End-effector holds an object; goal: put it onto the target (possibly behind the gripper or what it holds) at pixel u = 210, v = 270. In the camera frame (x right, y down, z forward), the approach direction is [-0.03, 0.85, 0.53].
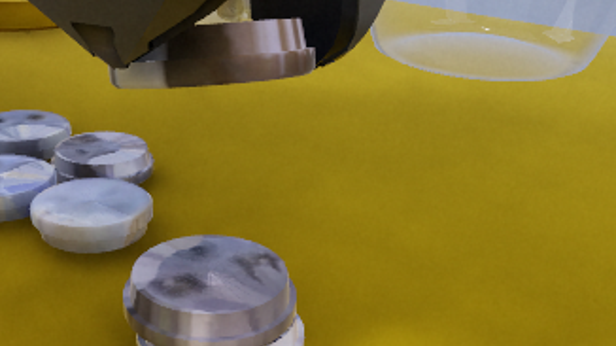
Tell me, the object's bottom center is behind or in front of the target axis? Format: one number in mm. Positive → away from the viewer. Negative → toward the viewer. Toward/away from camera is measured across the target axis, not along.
0.1

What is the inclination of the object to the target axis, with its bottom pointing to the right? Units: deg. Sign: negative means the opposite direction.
5

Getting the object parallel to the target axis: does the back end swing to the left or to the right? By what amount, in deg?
Right, 5 degrees

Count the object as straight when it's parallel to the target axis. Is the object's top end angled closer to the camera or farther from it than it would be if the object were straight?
It's angled farther from the camera.

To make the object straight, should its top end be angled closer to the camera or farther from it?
It should be angled closer to the camera.

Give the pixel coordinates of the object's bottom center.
(213, 79)

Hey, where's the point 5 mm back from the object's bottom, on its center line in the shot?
(209, 38)

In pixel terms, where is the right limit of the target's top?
(289, 271)

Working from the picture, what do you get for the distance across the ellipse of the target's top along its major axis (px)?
156 px

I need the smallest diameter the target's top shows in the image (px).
79 px

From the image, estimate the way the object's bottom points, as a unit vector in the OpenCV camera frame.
[0.07, 0.94, 0.33]

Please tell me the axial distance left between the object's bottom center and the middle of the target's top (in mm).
28.1 mm

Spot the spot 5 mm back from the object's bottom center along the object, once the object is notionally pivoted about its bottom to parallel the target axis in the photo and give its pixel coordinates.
(213, 39)

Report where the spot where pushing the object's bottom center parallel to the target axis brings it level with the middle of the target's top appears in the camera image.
(212, 270)

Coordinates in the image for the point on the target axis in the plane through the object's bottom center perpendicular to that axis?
(211, 79)

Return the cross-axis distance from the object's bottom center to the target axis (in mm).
0.3 mm
